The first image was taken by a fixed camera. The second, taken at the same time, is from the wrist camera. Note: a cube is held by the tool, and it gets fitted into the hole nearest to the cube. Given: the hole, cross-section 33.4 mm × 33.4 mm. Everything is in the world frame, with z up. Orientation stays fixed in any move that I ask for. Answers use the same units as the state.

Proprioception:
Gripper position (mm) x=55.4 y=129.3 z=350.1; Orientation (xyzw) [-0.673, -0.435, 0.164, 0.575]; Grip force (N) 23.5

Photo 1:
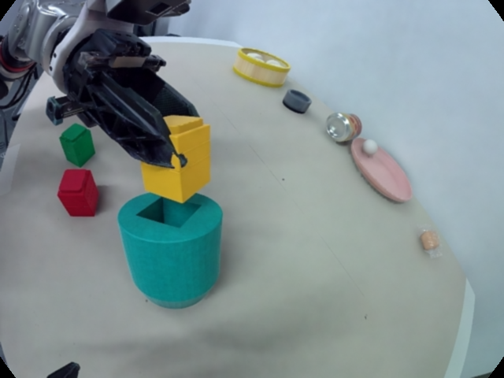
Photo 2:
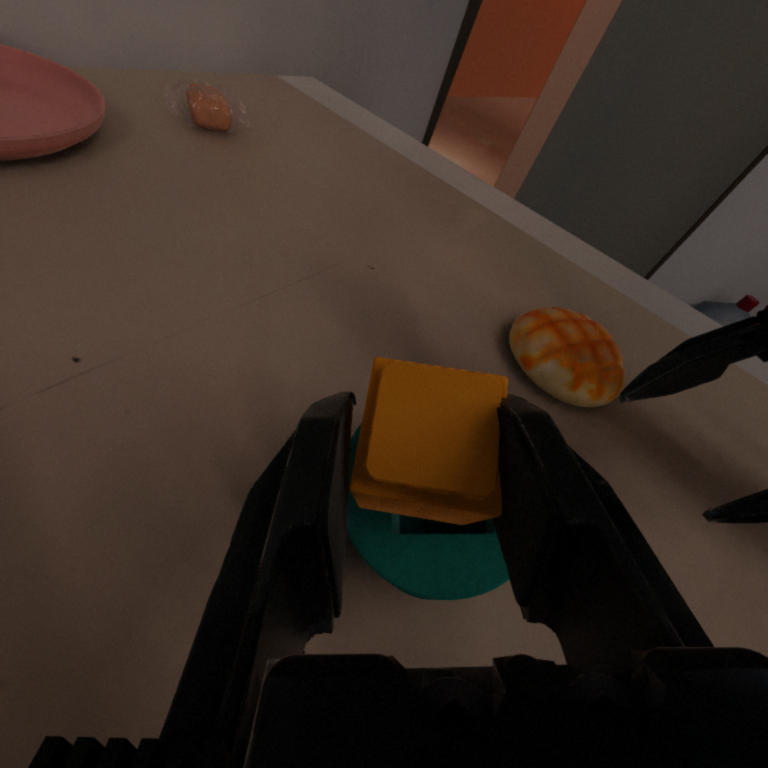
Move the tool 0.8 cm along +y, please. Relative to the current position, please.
x=0.0 y=8.0 z=0.0
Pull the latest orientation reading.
[-0.673, -0.435, 0.164, 0.575]
